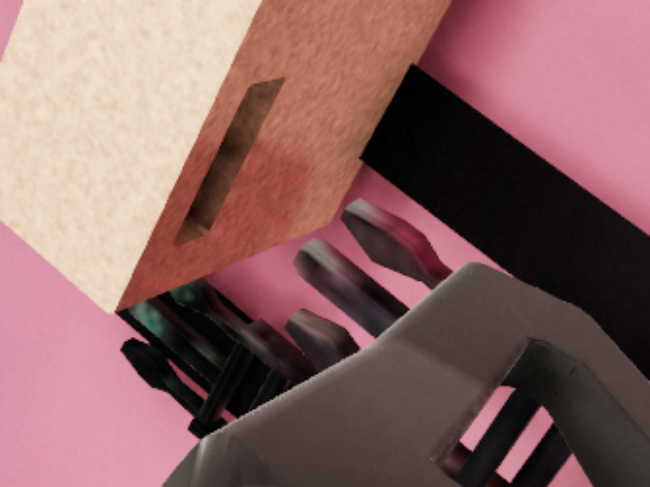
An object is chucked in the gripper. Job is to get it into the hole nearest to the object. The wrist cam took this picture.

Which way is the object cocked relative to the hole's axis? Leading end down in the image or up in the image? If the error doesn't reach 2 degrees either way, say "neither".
neither
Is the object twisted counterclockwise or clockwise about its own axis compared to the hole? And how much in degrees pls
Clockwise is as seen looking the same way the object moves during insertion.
6.8 degrees counterclockwise
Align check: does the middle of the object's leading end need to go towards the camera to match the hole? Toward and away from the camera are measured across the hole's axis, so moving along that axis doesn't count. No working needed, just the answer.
no
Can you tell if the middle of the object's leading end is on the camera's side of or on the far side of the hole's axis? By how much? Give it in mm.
11.2 mm to the camera's side
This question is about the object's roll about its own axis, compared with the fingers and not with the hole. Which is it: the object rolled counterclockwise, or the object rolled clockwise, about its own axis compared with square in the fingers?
counterclockwise
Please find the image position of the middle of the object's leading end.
(303, 250)
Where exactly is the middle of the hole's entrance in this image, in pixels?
(227, 164)
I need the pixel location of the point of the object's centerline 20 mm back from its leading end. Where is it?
(444, 366)
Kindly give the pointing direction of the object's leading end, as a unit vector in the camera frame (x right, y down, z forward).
[-0.75, -0.60, 0.28]
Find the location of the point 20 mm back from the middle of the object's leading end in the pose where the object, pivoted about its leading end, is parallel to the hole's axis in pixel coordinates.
(444, 364)
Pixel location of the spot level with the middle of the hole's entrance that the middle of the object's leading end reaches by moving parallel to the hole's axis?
(184, 155)
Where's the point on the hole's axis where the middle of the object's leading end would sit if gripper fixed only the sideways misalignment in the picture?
(339, 253)
